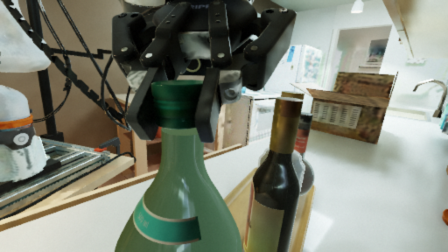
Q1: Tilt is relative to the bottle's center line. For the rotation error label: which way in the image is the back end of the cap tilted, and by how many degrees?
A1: Left, 4°
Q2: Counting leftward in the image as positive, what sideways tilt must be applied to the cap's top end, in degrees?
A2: -4°
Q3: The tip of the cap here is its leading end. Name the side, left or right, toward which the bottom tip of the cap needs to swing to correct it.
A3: left
